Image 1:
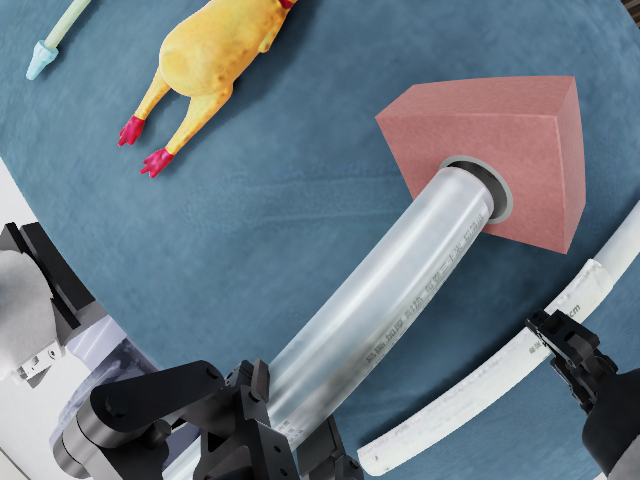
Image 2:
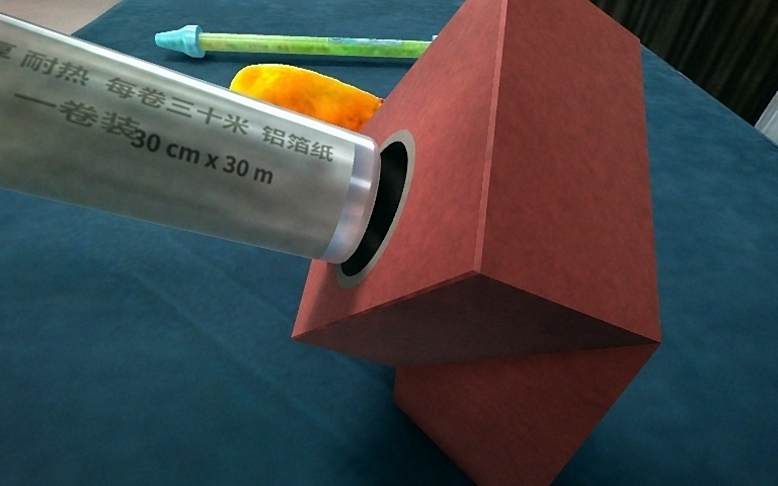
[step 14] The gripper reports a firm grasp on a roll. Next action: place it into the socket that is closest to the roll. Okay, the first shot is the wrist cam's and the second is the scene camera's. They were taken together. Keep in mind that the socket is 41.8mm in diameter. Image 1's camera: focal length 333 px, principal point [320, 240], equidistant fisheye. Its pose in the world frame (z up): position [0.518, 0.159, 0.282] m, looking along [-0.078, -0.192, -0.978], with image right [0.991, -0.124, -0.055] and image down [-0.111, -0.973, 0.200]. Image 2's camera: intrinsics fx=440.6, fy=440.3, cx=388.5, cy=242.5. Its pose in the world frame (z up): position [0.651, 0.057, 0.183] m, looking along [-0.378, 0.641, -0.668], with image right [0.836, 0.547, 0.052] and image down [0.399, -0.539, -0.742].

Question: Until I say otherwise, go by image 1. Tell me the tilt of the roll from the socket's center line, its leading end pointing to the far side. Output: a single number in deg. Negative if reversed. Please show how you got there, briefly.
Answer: If it were straight, the roll would be seen about 51° from end-on
It's seen about 57° from end-on
Its tail end leans 57 - 51 = 6° to the far side, so its leading end points to the near side
So: -6
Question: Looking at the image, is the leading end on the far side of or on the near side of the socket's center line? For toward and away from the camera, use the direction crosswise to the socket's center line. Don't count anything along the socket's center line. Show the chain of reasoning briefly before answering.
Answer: Image 1: leading end at [466, 191], socket at [474, 191]
Image 2: leading end at [358, 202], socket at [370, 208]
Let g be the gap along the axis, d the offset away from image 1's camera, and s the offset to the right in image 1
s ≈ -3.8 mm
In image 1 it looks 2.7 mm out along the axis: 0.77 g + 0.64 d + 0.01 s = 2.7
In image 2 it looks -0.1 mm across the axis (down is positive): 0.98 d + 0.2 s = -0.1
Solving: g = 3.0 mm, d = 0.7 mm
So: Far side
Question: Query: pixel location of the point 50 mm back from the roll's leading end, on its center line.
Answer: [415, 257]
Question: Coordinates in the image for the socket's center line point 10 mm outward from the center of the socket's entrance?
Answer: [466, 202]
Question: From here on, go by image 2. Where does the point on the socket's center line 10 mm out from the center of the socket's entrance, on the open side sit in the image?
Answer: [339, 195]
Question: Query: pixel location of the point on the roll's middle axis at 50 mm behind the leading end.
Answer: [178, 152]
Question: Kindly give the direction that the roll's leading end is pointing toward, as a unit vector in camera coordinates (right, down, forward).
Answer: [0.91, 0.23, 0.34]
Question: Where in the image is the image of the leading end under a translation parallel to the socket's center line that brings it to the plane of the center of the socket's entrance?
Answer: [367, 206]
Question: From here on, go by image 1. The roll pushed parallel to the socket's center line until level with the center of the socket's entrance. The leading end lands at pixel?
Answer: [468, 187]
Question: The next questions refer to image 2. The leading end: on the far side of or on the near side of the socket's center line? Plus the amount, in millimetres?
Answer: Far side, 3.9 mm
